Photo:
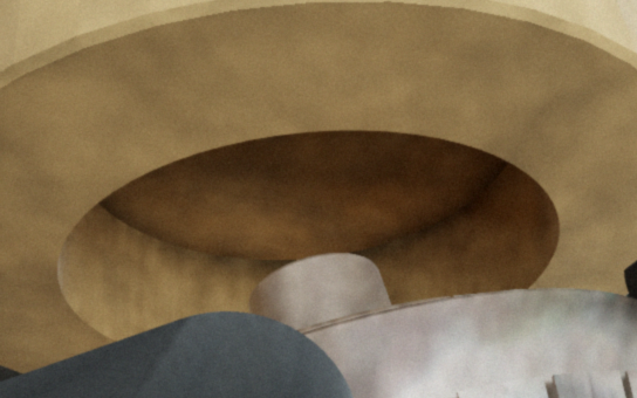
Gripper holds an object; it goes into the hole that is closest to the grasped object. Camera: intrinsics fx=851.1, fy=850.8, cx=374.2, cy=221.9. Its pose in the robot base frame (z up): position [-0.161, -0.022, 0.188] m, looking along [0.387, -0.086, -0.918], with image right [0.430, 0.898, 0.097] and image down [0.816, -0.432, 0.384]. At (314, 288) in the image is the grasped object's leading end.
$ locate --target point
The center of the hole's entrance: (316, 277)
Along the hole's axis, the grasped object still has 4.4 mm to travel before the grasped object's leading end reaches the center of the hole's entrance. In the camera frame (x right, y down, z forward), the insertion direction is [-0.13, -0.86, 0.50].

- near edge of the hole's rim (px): (302, 132)
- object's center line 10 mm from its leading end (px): (331, 350)
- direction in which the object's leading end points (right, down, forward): [-0.28, -0.81, 0.51]
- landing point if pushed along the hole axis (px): (311, 261)
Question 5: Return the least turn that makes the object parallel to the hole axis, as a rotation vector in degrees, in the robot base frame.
[7, -1, -5]
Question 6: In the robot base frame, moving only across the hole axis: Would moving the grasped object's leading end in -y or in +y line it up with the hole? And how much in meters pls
-y, 0.001 m
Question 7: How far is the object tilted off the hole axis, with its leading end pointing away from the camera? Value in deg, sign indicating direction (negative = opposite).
2.0
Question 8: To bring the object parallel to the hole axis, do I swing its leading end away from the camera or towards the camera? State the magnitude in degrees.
towards, 2.0°
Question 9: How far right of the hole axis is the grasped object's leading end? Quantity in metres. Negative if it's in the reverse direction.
-0.001
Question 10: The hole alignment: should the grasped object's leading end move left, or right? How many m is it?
right, 0.001 m
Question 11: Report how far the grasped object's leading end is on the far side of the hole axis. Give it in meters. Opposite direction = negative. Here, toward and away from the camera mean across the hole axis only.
-0.006
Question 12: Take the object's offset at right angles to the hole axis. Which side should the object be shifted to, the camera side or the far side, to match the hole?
The far side, 6 mm.
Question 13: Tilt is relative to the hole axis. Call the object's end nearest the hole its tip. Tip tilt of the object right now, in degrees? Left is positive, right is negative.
+8.8°
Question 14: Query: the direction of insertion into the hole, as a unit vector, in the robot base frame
[-0.56, 0.21, -0.80]
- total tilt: 9.0°
